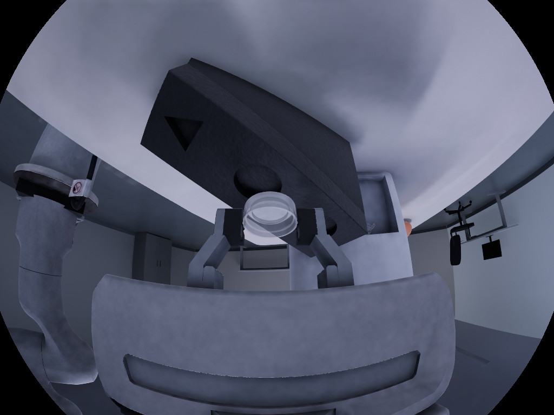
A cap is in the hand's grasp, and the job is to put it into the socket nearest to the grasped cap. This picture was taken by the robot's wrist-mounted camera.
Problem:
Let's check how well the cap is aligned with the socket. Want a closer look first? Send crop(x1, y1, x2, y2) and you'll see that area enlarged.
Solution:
crop(210, 120, 370, 280)
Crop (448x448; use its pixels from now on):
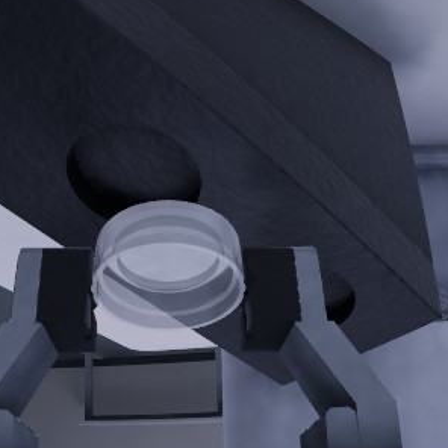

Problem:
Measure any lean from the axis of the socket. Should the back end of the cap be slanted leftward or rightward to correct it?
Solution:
It should be slanted leftward.

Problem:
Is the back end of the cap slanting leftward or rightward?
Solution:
It slants rightward.

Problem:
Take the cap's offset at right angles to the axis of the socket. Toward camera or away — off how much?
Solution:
2.3 mm away from the camera.

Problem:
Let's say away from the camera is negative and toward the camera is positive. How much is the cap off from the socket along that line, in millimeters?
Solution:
-2.3 mm
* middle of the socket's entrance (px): (132, 179)
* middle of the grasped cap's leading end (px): (168, 247)
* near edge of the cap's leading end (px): (185, 199)
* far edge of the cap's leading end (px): (154, 287)
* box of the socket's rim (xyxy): [66, 121, 201, 228]
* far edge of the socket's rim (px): (121, 225)
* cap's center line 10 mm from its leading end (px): (168, 284)
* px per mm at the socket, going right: 4.2
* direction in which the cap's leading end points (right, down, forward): [-0.02, -0.77, 0.63]
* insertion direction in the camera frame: [0.15, -0.72, 0.68]
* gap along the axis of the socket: 15.7 mm
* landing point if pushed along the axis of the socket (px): (179, 199)
